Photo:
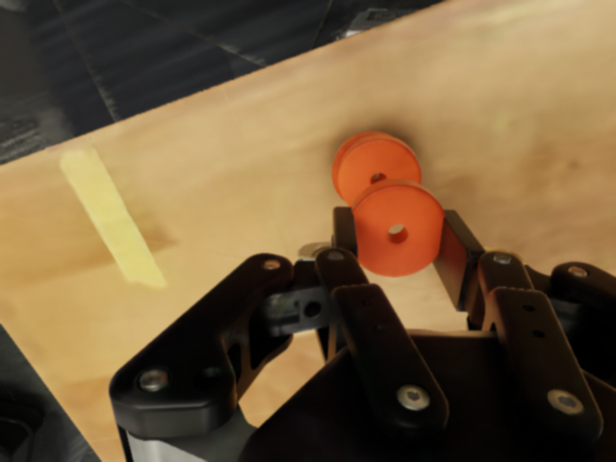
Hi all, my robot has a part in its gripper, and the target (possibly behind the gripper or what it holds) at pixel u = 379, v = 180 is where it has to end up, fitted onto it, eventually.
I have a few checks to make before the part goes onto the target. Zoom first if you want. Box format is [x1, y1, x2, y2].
[270, 100, 460, 290]
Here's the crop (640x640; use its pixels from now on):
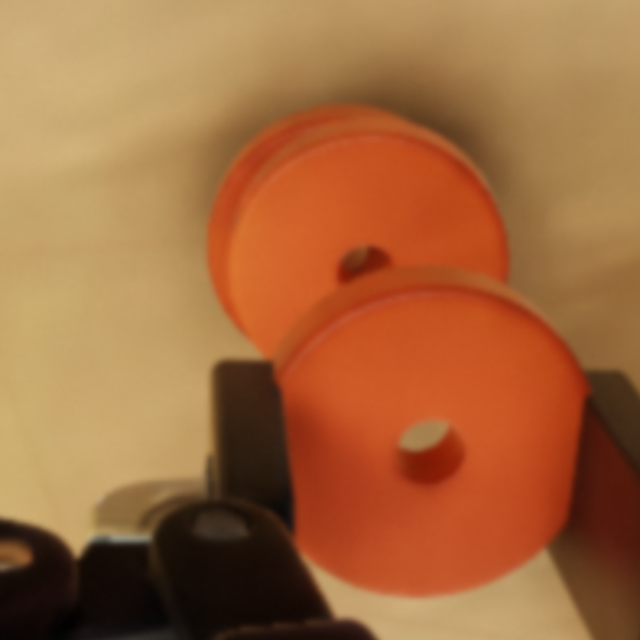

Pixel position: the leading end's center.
(413,417)

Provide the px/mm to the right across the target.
7.7

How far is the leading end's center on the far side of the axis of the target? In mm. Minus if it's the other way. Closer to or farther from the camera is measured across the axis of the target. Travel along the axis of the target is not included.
8

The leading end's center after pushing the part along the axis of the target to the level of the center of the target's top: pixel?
(401,326)

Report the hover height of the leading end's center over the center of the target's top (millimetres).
30 mm

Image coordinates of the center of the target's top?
(367,271)

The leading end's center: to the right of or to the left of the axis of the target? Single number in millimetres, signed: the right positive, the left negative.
4

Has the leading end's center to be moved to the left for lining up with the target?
Yes

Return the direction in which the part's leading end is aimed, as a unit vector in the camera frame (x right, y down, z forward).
[0.03, -0.37, 0.93]

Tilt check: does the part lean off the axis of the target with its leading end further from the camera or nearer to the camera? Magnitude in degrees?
Further, 2°

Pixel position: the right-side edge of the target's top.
(511,252)

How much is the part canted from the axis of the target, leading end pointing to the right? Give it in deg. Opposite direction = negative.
-5
